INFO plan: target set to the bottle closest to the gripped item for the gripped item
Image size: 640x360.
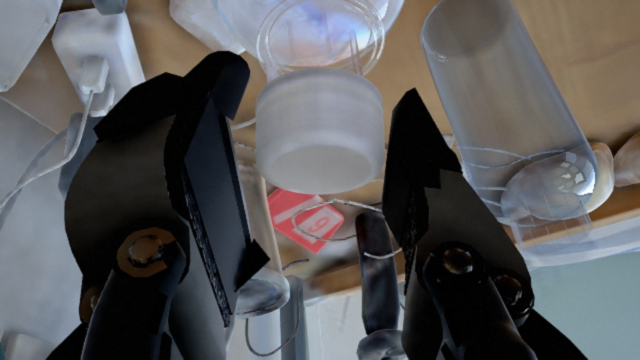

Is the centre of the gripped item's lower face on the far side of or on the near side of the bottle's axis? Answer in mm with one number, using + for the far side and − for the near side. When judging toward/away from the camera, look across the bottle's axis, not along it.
-0.1
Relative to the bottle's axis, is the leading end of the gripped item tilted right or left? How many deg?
4.9 degrees right
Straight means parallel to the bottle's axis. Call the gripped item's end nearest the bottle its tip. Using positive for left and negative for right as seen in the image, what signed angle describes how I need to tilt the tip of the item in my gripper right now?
4.9°
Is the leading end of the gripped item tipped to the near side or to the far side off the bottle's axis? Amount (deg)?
9.5 degrees to the near side
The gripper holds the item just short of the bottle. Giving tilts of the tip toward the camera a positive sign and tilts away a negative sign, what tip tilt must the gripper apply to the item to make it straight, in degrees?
-9.5°
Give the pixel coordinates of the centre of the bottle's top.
[316, 88]
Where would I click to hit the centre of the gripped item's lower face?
[319, 105]
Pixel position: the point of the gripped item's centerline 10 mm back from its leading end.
[319, 142]
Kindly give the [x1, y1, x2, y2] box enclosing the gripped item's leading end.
[255, 66, 382, 137]
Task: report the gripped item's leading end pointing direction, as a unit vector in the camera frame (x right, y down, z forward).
[-0.02, -0.90, 0.44]
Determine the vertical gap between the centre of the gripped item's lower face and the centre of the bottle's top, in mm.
5.8
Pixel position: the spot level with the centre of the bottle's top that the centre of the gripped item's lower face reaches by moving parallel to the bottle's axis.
[316, 88]
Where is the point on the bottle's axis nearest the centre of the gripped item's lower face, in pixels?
[318, 105]
